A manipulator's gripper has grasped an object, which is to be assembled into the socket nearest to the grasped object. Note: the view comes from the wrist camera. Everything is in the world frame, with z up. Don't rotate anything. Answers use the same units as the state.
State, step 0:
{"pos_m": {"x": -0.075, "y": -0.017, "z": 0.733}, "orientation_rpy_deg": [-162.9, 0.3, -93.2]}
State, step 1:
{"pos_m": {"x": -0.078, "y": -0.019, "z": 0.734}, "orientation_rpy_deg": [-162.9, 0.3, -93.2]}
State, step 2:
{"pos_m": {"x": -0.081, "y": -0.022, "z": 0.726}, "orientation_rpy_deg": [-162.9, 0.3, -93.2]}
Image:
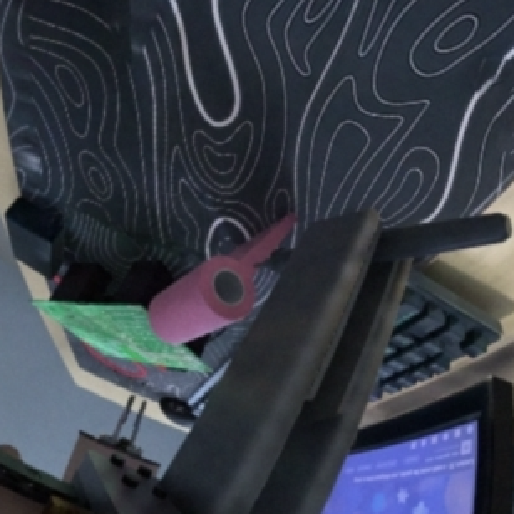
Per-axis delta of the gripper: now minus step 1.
{"x": -0.003, "y": -0.003, "z": -0.008}
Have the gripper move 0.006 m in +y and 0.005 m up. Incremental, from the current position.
{"x": 0.000, "y": 0.006, "z": 0.005}
